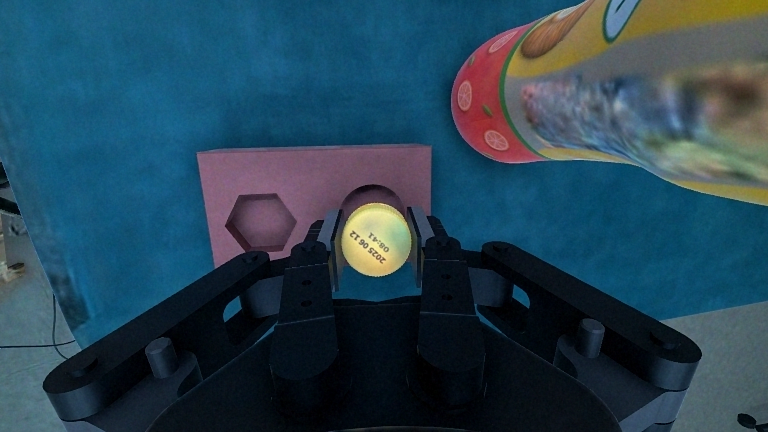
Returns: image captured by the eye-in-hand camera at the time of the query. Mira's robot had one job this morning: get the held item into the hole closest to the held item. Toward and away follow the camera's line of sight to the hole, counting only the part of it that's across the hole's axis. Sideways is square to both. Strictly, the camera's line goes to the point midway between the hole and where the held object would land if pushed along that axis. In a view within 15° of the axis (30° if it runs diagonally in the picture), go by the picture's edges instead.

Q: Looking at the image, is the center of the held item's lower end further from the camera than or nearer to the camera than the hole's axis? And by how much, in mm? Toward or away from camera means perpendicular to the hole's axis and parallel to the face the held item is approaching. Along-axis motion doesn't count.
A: Further, 4.0 mm
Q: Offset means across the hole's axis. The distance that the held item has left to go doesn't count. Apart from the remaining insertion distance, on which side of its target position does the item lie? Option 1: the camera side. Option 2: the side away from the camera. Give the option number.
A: 2
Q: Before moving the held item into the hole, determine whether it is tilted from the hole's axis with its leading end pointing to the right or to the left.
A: Right
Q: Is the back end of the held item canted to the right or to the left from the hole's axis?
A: Left
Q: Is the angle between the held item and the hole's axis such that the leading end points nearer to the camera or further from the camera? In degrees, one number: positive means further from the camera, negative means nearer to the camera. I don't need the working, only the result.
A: 8
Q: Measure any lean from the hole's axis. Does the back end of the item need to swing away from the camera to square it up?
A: Yes
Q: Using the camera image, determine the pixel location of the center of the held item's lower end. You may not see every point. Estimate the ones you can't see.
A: (376, 235)
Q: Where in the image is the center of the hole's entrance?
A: (372, 217)
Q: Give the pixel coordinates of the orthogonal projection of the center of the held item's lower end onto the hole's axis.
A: (376, 226)
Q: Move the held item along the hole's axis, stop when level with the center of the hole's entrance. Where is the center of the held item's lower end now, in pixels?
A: (372, 225)
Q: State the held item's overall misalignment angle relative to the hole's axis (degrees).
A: 9°
